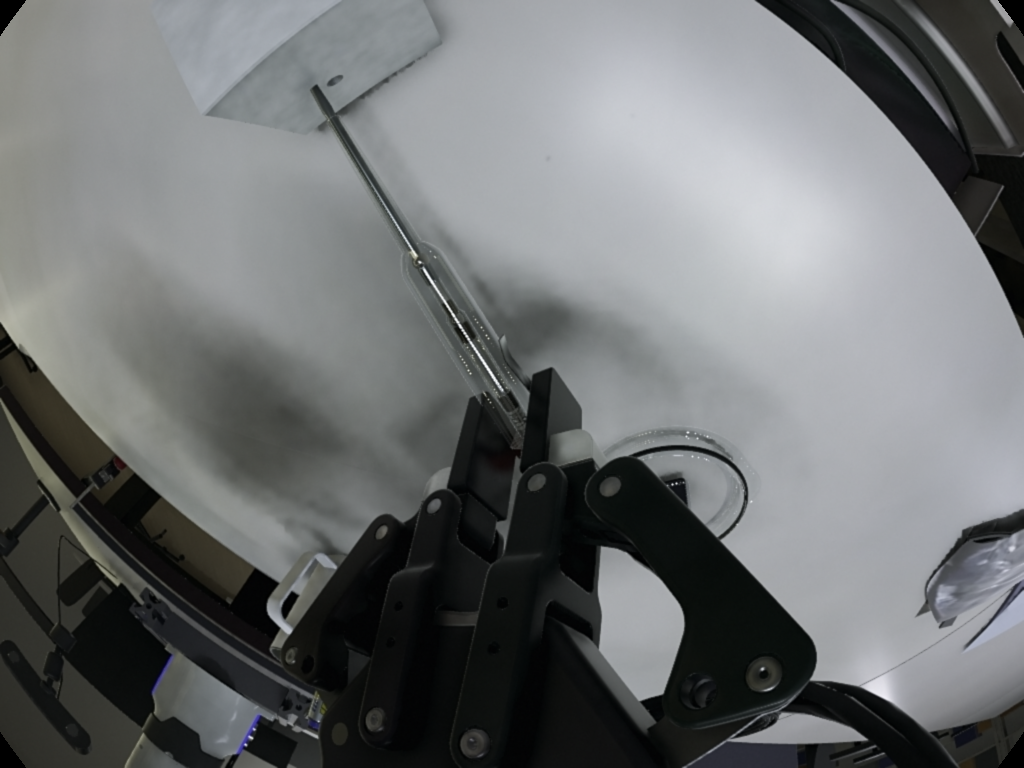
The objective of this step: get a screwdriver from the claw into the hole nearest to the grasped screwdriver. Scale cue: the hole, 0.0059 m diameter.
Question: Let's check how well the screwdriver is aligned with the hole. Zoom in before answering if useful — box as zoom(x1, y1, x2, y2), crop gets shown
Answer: zoom(270, 50, 370, 150)
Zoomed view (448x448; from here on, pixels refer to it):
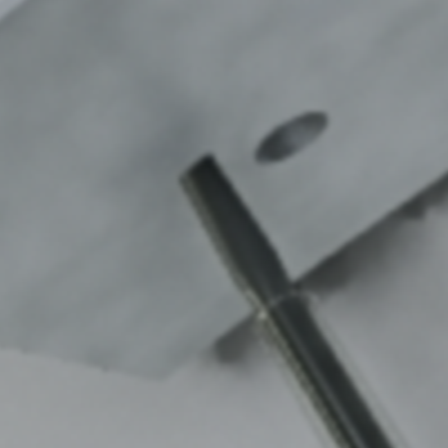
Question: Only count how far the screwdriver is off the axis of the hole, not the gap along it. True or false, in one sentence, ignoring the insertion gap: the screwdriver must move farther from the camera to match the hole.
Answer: True, it must move farther from the camera.
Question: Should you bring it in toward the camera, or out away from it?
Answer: Out away from it
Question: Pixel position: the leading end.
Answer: [194, 165]
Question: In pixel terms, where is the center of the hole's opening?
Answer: [291, 137]
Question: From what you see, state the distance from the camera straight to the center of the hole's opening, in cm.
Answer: 14.8 cm
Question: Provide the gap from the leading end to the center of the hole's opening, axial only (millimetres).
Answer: 1
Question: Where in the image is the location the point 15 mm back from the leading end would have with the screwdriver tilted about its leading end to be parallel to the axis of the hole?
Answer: [293, 327]
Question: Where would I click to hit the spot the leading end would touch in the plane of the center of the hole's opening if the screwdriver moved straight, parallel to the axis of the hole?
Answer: [189, 159]
